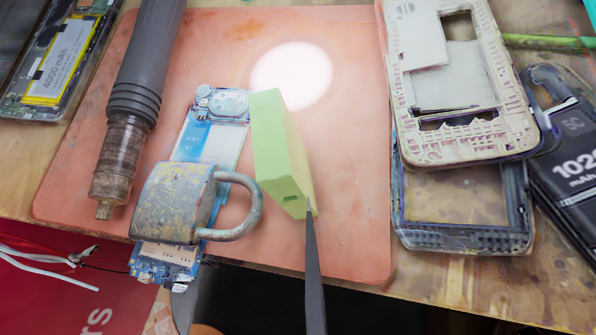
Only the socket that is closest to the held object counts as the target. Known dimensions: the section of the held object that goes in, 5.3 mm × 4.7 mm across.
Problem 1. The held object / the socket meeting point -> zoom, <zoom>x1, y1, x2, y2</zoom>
<zoom>230, 180, 340, 290</zoom>
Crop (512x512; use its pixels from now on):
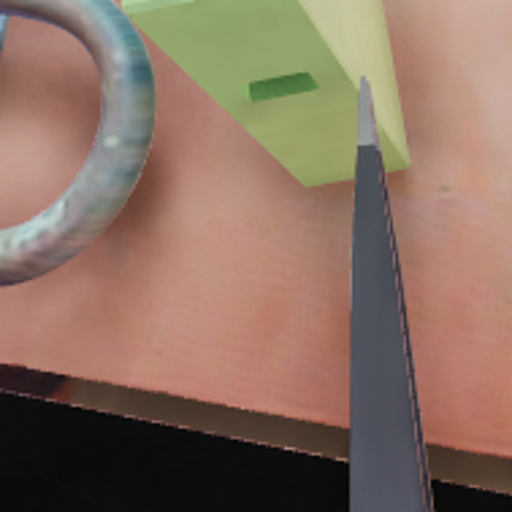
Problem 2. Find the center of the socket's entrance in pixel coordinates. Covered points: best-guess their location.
(278, 87)
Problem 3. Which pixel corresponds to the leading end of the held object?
(364, 79)
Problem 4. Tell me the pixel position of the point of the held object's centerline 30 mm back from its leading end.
(384, 398)
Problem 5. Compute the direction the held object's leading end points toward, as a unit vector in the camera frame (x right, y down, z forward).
[-0.04, -0.92, 0.40]
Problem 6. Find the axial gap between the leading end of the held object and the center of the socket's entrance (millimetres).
1.0 mm
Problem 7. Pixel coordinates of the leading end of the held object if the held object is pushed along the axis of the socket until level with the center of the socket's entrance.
(363, 69)
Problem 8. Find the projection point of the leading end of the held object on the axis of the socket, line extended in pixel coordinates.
(280, 97)
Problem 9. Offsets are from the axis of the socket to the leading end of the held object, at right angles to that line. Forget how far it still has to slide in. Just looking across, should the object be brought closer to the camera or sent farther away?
farther away
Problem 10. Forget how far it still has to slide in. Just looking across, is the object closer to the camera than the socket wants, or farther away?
closer
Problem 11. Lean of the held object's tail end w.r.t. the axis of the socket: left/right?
Left
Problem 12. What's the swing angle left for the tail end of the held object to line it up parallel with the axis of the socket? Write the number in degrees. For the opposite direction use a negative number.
-6
